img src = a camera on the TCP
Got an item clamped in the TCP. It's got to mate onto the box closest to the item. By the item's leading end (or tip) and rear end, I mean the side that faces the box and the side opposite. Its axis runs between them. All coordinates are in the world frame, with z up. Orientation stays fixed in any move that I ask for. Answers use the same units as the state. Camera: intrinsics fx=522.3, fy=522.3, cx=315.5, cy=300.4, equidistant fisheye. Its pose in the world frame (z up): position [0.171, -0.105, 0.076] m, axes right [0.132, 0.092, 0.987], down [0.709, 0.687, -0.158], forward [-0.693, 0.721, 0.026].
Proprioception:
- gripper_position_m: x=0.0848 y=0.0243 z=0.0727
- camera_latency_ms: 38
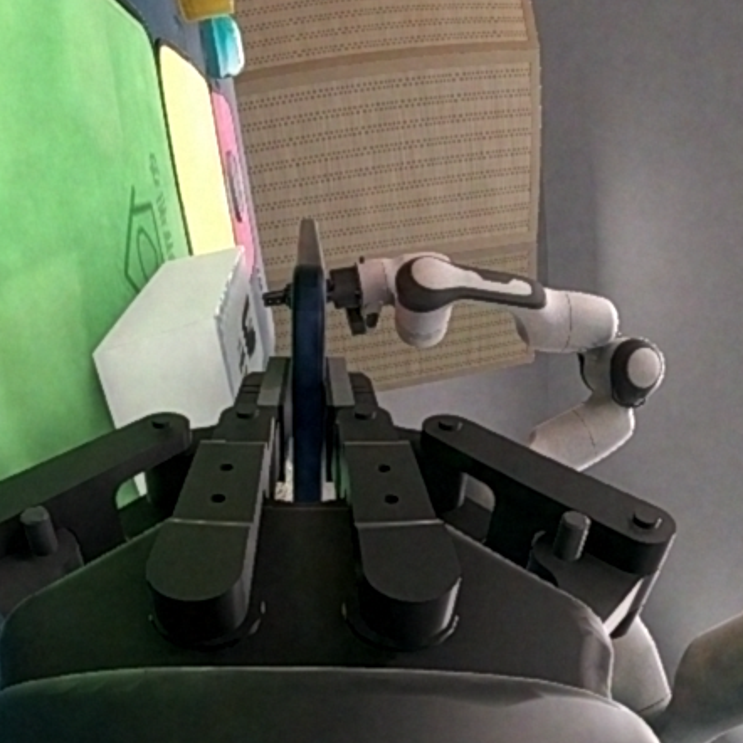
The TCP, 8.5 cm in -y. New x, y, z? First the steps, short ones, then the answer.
Now at x=0.0848 y=0.0243 z=0.0727
Move by x=0.0000 y=-0.0850 z=0.0000
x: 0.0848 + 0.0000 = 0.0848
y: 0.0243 - 0.0850 = -0.0607
z: 0.0727 + 0.0000 = 0.0727
=> x=0.0848 y=-0.0607 z=0.0727
